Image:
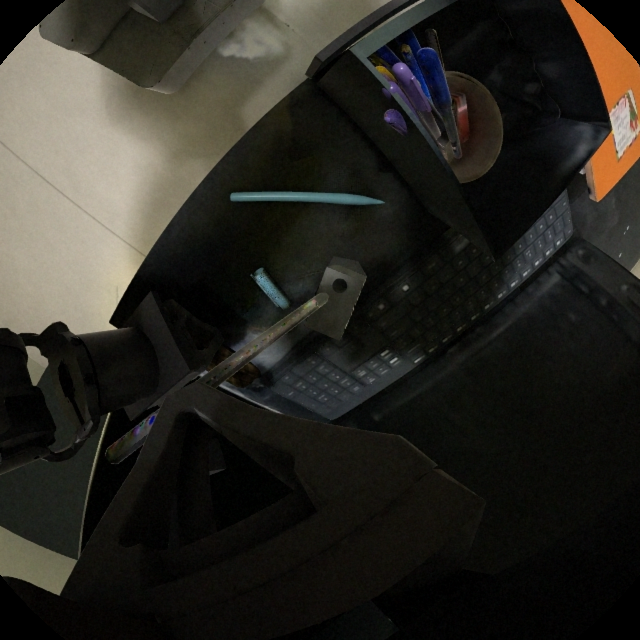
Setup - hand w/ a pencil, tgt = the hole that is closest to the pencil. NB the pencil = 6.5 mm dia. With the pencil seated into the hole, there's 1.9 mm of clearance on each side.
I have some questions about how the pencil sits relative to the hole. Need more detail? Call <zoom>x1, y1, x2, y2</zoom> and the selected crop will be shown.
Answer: <zoom>270, 240, 370, 340</zoom>
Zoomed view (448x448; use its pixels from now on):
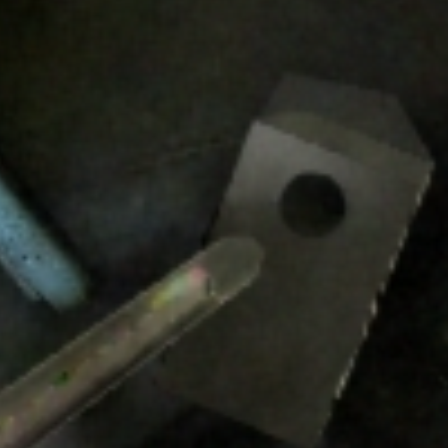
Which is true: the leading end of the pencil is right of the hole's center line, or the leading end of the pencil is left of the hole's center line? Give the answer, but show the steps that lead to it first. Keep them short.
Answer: Leading end at (247, 252), hole at (312, 205)
Gap along the axis ≈ 35.7 mm
Pushed straight in, it lands at (288, 221)
Its miss has a component of 23.8 px left
Scale that way ≈ 6.35 px/mm
Offset = 23.8 / 6.35 = 3.7 mm
Answer: left
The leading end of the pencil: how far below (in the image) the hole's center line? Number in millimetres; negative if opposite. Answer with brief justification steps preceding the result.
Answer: Leading end at (247, 252), hole at (312, 205)
Gap along the axis ≈ 35.7 mm
Pushed straight in, it lands at (288, 221)
Its miss has a component of 17.0 px down in the image
Scale that way ≈ 6.36 px/mm
Offset = 17.0 / 6.36 = 2.7 mm
Answer: 2.7
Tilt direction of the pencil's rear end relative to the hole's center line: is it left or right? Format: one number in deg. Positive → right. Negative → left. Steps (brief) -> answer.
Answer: Leading end at (247, 252)
30 mm back along its center line: (111, 351)
If it were straight, that would be at (195, 290)
The difference has a component of 91.8 px left
At about 8.92 px/mm, that's 91.8 / 8.92 = 10.3 mm
Its rear end leans asin(10.3 / 30) = 20° that way, so its leading end points right
Answer: -20
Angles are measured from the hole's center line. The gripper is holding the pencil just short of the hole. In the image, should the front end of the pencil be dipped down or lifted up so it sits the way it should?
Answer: down
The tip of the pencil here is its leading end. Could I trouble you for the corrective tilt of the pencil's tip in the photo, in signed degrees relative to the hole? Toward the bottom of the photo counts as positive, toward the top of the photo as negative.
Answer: +15°
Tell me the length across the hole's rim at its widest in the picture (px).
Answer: 68 px
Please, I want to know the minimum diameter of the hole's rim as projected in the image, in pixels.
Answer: 65 px
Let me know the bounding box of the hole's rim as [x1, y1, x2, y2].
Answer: [279, 172, 345, 238]
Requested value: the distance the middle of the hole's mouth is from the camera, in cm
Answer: 19.7 cm
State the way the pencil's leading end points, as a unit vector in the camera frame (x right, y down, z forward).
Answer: [0.52, -0.43, 0.74]
